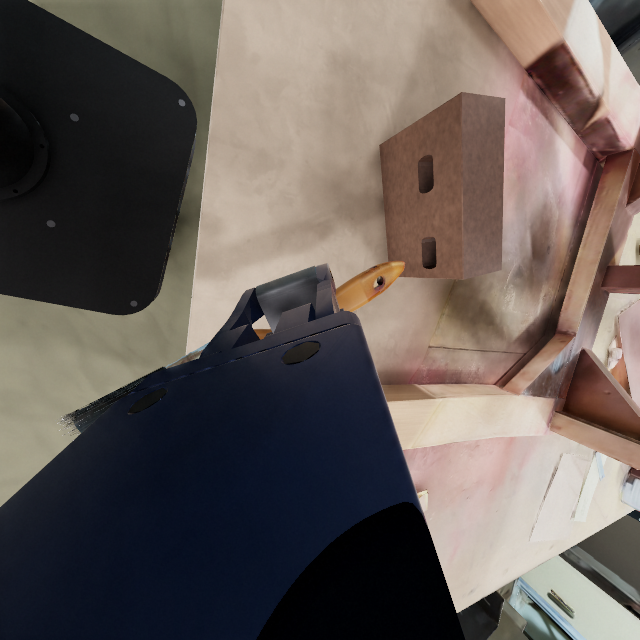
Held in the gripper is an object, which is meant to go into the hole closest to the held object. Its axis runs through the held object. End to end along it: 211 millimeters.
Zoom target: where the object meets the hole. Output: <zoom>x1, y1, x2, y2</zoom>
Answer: <zoom>330, 190, 470, 330</zoom>
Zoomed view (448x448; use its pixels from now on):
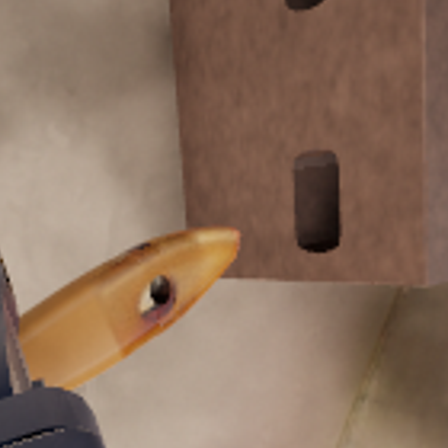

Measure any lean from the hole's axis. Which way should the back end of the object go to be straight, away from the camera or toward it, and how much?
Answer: Away from the camera, 7 degrees.

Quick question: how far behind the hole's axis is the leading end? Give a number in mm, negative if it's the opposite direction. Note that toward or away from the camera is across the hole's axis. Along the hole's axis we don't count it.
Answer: 0.5

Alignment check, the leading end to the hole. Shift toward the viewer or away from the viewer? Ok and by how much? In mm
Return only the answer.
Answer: toward, 0.5 mm

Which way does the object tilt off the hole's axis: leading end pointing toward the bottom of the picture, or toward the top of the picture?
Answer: up
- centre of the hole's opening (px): (316, 201)
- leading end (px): (236, 233)
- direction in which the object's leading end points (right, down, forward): [0.76, -0.48, 0.44]
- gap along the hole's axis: 25.9 mm
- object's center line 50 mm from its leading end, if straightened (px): (55, 268)
